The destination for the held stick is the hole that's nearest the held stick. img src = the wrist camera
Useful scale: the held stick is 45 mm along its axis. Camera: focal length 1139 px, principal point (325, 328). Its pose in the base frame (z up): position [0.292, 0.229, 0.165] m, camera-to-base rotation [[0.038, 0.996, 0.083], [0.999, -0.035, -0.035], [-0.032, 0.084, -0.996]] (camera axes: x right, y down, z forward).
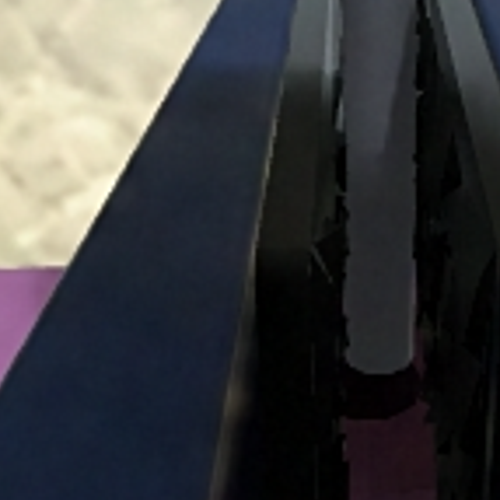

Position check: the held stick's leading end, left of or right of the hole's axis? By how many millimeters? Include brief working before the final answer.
Leading end at (378, 355), hole at (369, 384)
Gap along the axis ≈ 0.7 mm
Pushed straight in, it lands at (378, 361)
Its miss has a component of 10.3 px right
Scale that way ≈ 11.66 px/mm
Offset = 10.3 / 11.66 = 0.9 mm
So: right, 0.9 mm
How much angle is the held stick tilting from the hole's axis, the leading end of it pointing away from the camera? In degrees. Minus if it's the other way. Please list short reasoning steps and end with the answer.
If it were straight, the held stick would be seen about 53° from end-on
It's seen about 57° from end-on
Its rear end leans 57 - 53 = 4° farther from the camera, so its leading end points closer to the camera
So: -4
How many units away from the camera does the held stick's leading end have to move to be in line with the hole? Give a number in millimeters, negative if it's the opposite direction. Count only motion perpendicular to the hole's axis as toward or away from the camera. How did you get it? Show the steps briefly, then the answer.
Leading end at (378, 355), hole at (369, 384)
Gap along the axis ≈ 0.7 mm
Pushed straight in, it lands at (378, 361)
Its miss has a component of 23.0 px farther from the camera
Scale that way ≈ 7.22 px/mm
Offset = 23.0 / 7.22 = 3.2 mm
So: -3.2
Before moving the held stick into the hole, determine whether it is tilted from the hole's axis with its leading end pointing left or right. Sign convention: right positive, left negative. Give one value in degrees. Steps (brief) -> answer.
Leading end at (378, 355)
30 mm back along its center line: (379, 10)
If it were straight, that would be at (369, 20)
The difference has a component of 10.3 px right
At about 13.93 px/mm, that's 10.3 / 13.93 = 0.7 mm
Its rear end leans asin(0.7 / 30) = 1° that way, so its leading end points left
So: -1
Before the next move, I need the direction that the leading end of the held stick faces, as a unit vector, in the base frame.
[0.89, -0.03, -0.46]
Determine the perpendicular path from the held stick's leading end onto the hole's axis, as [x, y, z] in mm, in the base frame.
[1.6, -0.9, 2.7]
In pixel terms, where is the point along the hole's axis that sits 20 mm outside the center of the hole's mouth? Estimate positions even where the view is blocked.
(362, 175)
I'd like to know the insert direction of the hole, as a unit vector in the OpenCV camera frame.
[0.05, 0.81, 0.59]
